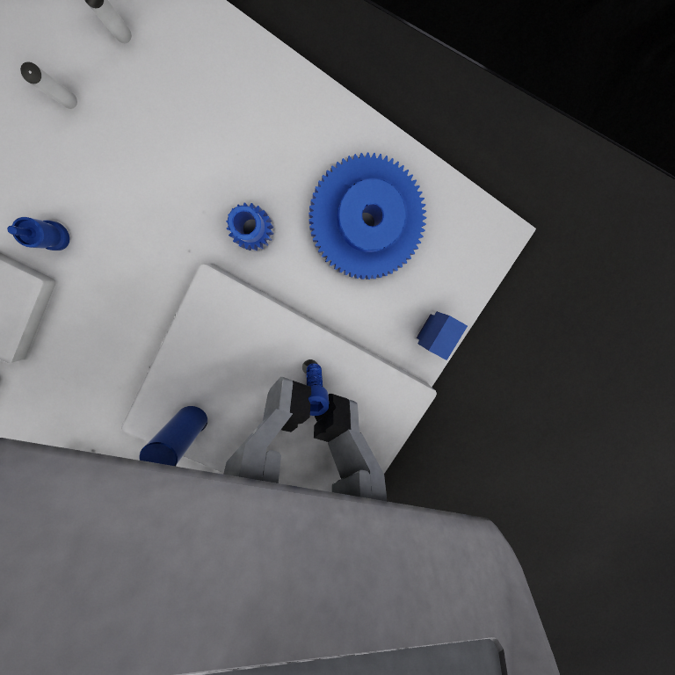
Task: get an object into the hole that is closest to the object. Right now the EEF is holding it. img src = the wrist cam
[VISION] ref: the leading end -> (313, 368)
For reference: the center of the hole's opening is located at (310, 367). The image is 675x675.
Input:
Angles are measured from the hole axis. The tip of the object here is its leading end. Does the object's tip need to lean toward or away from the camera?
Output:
It needs to lean away from the camera.
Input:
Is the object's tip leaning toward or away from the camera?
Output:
It's leaning toward the camera.
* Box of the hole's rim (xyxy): [302, 359, 318, 374]
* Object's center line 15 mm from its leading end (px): (314, 387)
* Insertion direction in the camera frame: [-0.09, -0.21, 0.97]
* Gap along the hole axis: 3.3 mm
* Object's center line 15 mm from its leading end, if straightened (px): (314, 378)
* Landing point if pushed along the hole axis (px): (313, 366)
